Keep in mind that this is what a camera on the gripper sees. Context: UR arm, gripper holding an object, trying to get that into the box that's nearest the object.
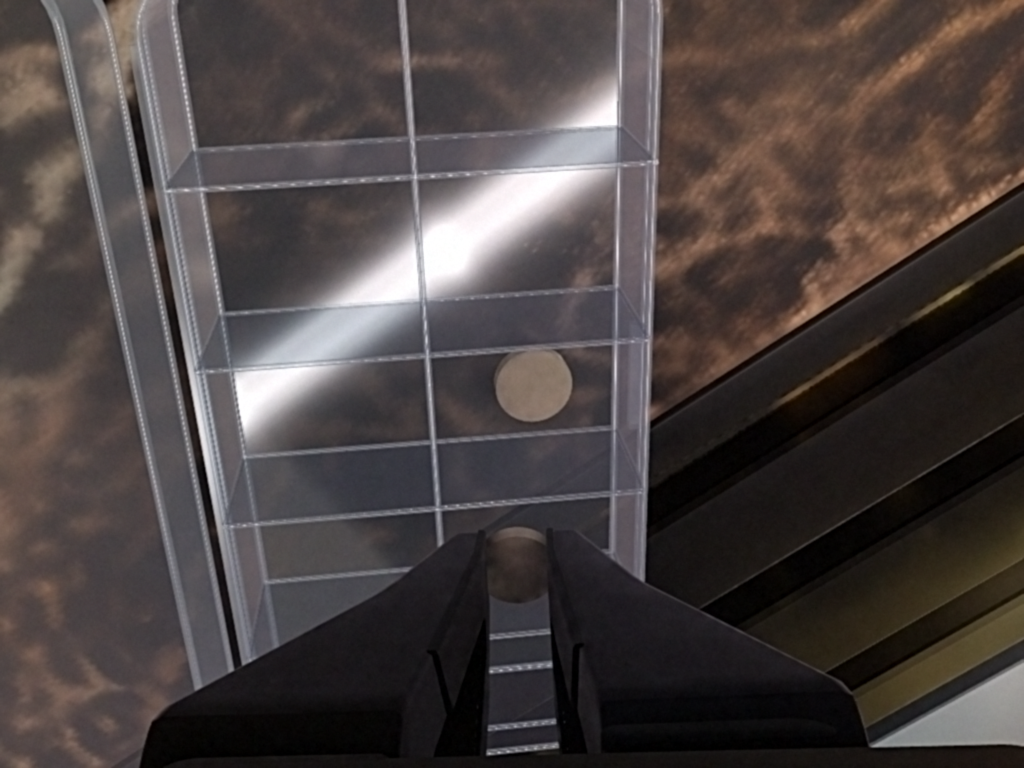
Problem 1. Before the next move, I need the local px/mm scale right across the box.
6.5

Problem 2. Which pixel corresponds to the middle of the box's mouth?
x=543, y=567

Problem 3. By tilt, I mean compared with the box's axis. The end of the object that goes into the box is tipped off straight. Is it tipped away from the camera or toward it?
away

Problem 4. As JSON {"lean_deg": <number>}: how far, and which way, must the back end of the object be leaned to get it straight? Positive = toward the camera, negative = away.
{"lean_deg": -2}

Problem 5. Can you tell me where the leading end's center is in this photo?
x=517, y=555

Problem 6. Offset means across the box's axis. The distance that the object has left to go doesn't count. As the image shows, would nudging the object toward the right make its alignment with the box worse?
No

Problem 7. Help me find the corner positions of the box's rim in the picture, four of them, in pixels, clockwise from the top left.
x=441, y=510, x=642, y=492, x=638, y=620, x=450, y=639

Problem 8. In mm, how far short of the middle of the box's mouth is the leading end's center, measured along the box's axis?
1 mm

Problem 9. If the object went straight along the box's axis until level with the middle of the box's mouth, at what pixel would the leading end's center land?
x=516, y=551

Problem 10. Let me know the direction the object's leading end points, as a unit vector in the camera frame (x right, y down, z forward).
[-0.01, -0.44, 0.90]

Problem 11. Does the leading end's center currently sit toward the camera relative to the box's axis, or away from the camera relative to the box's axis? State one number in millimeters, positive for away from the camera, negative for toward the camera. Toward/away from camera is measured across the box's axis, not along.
-4

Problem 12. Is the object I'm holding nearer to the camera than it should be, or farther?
It's nearer than it should be.

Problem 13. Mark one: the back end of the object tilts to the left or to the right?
left

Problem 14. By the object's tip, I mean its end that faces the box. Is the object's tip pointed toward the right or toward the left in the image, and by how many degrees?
Toward the right, 6°
